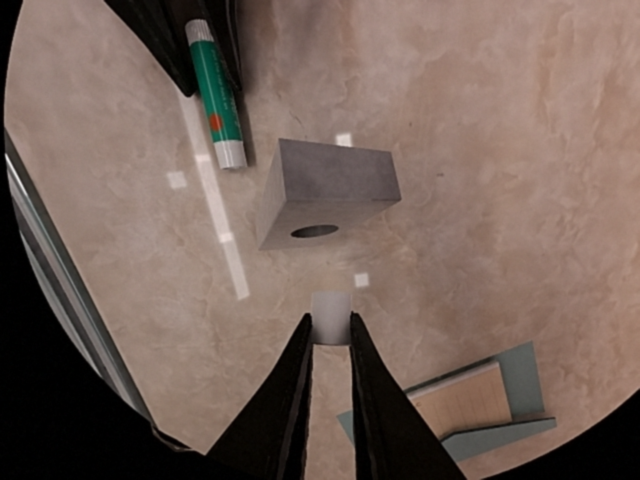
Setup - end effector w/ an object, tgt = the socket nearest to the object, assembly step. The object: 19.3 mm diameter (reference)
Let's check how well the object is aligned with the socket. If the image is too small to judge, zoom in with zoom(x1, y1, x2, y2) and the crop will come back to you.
zoom(250, 180, 450, 380)
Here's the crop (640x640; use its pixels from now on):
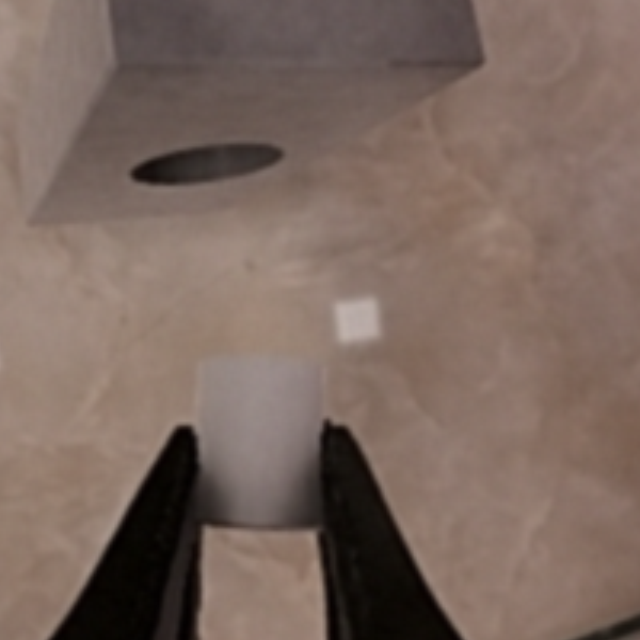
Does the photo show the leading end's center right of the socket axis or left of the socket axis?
Right
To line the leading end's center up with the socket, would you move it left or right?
Left
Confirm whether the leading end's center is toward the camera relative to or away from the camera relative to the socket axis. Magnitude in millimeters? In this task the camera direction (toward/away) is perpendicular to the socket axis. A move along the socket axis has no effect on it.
Can't tell exactly from this view: somewhere between 4 mm toward and 6 mm away. I'd look again from closer, or from another side.
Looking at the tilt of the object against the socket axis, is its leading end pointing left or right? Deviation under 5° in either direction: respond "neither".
Right
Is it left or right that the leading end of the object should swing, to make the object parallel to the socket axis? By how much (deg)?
11° left
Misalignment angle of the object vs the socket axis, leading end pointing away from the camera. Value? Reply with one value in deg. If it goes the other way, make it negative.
13
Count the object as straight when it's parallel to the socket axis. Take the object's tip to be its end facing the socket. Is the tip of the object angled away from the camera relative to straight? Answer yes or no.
yes
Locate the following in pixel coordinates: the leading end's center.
(261, 367)
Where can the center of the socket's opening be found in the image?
(207, 166)
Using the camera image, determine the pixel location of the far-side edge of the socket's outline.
(210, 182)
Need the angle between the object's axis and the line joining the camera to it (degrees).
80
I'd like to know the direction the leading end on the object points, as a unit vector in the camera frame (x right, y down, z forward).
[0.05, -0.91, 0.40]
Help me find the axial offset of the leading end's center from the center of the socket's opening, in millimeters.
32
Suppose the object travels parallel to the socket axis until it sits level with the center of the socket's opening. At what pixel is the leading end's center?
(231, 162)
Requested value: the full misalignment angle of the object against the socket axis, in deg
17
